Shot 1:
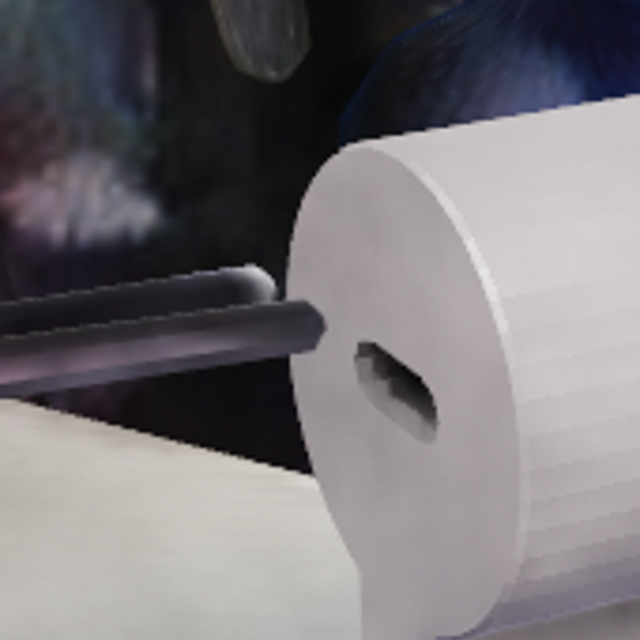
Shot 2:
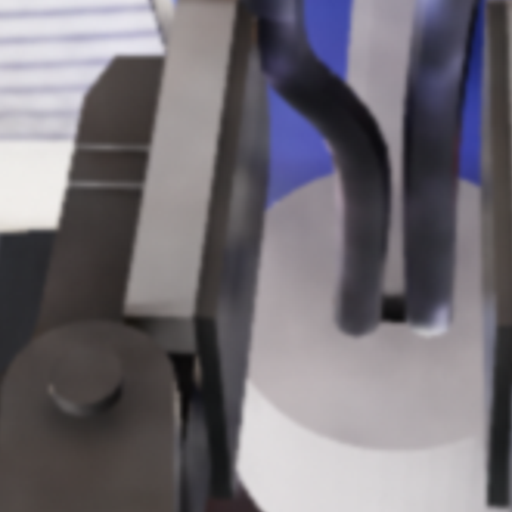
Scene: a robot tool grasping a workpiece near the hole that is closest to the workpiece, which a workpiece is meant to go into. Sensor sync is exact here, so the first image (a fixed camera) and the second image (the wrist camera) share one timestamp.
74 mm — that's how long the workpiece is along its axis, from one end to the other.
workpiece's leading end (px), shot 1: [296, 305]
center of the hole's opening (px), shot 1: [395, 390]
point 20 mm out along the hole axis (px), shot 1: [149, 441]
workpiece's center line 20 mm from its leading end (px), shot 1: [40, 343]
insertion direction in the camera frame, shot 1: [0.91, -0.12, 0.40]
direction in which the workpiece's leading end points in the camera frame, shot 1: [0.91, -0.08, 0.41]
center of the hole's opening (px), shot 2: [393, 301]
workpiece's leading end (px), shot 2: [392, 326]
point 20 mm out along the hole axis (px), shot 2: [399, 193]
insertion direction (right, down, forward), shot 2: [0.01, 0.59, 0.81]
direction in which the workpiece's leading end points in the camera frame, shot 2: [0.01, 0.56, 0.83]
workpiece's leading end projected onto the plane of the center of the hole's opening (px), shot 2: [390, 369]
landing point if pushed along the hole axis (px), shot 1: [398, 286]
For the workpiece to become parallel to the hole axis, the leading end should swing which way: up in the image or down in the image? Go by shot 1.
up
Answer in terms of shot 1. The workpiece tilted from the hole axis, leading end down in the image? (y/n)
yes
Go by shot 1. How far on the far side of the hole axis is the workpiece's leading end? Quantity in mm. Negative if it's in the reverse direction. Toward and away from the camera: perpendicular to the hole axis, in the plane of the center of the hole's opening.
-4.0
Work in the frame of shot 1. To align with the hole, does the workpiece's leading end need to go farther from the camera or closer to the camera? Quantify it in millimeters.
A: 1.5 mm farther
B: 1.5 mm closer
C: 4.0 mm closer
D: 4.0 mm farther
D
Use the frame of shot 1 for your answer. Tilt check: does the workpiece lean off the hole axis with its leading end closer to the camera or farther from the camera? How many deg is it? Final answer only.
farther, 1.2°
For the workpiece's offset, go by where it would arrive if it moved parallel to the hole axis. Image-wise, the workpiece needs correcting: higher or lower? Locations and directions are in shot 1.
Lower
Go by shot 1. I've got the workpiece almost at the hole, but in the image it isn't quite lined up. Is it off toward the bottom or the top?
top
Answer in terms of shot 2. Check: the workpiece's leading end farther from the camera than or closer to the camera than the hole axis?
closer
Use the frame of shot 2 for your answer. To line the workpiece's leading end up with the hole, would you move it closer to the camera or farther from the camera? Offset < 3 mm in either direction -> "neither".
farther
